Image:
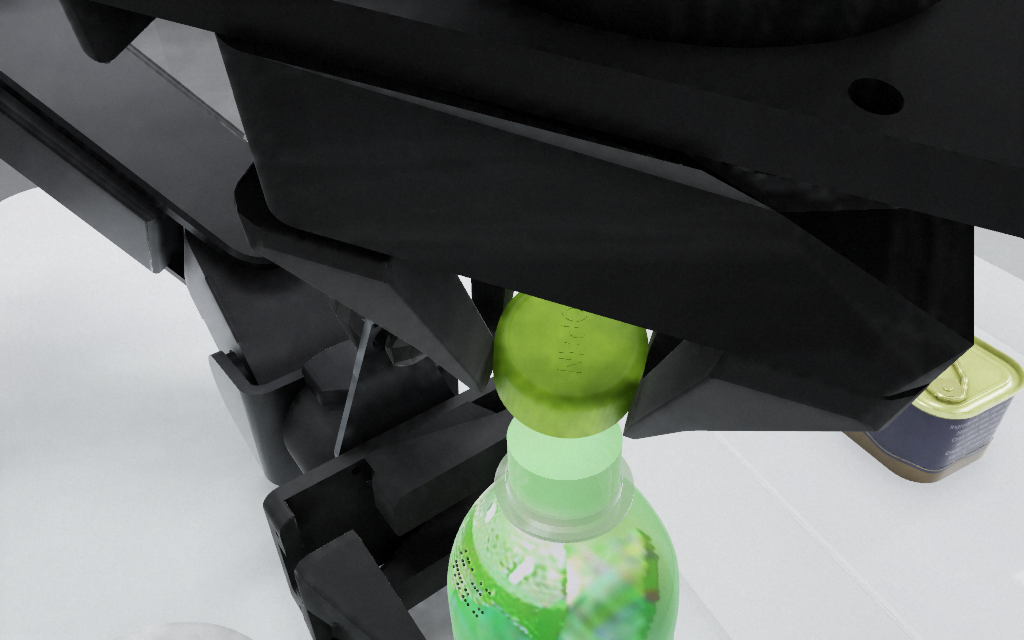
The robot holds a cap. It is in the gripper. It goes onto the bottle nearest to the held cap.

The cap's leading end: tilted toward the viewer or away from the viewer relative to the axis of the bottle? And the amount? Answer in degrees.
away, 22 deg

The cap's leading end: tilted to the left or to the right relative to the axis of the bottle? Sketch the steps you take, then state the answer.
Leading end at [566, 369]
10 mm back along its center line: [570, 346]
If it were straight, that would be at [567, 331]
The difference has a component of 3.7 px to the right
At about 5.11 px/mm, that's 3.7 / 5.11 = 0.7 mm
Its top leans asin(0.7 / 10) = 4° that way, so its leading end points to the left
Answer: left
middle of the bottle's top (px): [564, 435]
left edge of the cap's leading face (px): [493, 365]
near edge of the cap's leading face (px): [562, 438]
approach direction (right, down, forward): [0.02, 0.80, 0.60]
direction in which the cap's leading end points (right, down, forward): [-0.02, 0.52, 0.86]
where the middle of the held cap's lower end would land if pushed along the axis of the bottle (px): [564, 436]
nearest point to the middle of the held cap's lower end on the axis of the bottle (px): [566, 368]
